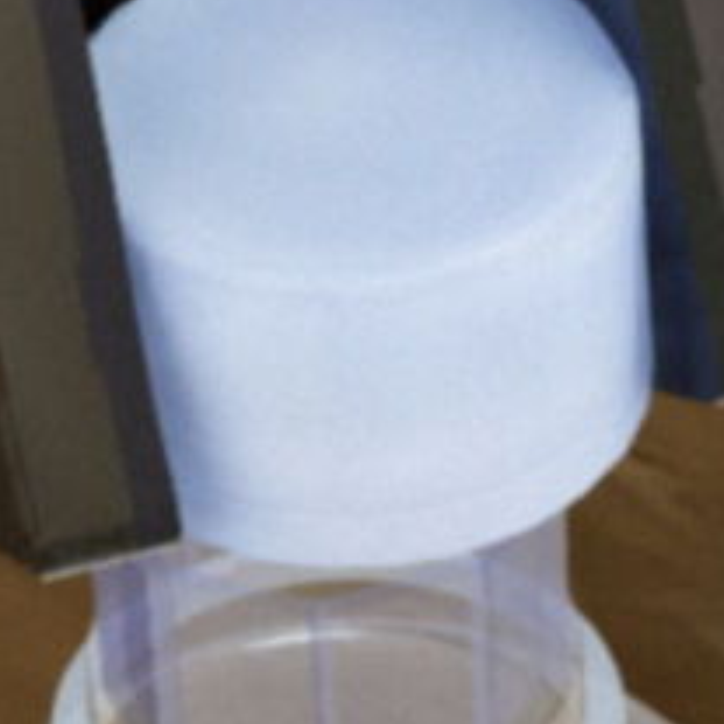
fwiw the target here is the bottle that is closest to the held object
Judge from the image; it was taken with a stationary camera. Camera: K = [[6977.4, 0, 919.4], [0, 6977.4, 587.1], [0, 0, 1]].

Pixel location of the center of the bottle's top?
(324, 466)
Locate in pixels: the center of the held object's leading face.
(363, 380)
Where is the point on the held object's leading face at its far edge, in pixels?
(352, 200)
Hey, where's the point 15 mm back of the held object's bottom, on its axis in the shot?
(348, 151)
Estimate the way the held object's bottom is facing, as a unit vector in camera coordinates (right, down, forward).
[0.00, 0.75, 0.66]
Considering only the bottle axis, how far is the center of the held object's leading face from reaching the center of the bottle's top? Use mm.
3.9 mm
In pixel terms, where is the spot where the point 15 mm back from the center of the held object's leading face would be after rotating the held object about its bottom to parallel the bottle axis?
(350, 145)
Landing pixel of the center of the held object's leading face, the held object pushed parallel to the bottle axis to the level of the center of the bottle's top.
(366, 439)
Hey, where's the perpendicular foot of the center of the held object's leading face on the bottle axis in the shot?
(320, 407)
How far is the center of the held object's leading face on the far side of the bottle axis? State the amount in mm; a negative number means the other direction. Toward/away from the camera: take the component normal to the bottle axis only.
2.1
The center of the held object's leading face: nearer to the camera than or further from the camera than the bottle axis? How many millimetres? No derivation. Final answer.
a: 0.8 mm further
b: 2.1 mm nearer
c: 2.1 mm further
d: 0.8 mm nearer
c
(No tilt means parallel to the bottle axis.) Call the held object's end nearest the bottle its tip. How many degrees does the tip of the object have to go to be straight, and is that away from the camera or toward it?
2°, toward the camera
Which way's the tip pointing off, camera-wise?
Away from the camera.
